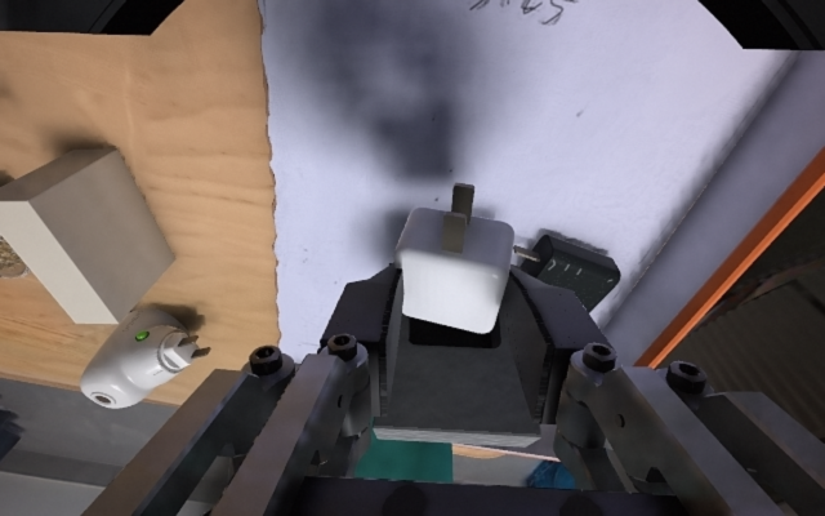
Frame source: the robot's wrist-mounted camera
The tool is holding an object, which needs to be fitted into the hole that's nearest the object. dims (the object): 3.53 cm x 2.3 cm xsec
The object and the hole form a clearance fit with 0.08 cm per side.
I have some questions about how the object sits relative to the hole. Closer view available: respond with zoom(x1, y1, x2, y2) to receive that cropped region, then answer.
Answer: zoom(320, 150, 570, 400)
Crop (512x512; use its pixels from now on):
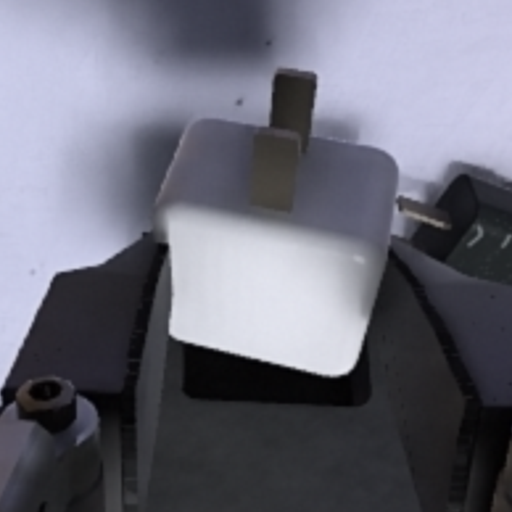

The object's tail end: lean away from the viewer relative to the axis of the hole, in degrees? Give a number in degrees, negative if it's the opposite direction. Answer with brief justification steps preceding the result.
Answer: If it were straight, the object would be seen about 28° from end-on
It's seen about 33° from end-on
Its tail end leans 33 - 28 = 5° away from the viewer, so its leading end points toward the viewer
Answer: 5

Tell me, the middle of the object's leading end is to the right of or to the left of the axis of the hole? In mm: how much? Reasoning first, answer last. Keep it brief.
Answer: Leading end at (265, 312), hole at (275, 344)
Gap along the axis ≈ 12.4 mm
Pushed straight in, it lands at (260, 340)
Its miss has a component of 14.9 px to the left
Scale that way ≈ 5.05 px/mm
Offset = 14.9 / 5.05 = 3.0 mm
Answer: Left, 3.0 mm

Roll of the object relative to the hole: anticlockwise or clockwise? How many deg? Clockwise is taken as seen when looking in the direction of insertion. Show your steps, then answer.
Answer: Across its leading end, its midline runs from (183, 293) to (350, 331)
Matched to the hole, that would run from (180, 309) to (351, 315)
So it's rolled about 13° clockwise
Answer: Clockwise, 13 degrees

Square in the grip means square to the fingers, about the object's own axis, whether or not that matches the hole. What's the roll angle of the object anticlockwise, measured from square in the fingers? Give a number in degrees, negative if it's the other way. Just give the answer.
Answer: -13

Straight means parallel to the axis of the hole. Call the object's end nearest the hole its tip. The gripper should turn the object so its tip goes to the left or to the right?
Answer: So the tip goes to the left.
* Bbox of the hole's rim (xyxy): [179, 286, 373, 408]
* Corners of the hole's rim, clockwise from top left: (186, 286), (363, 294), (373, 408), (179, 398)
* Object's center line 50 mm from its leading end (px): (286, 115)
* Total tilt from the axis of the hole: 5 degrees
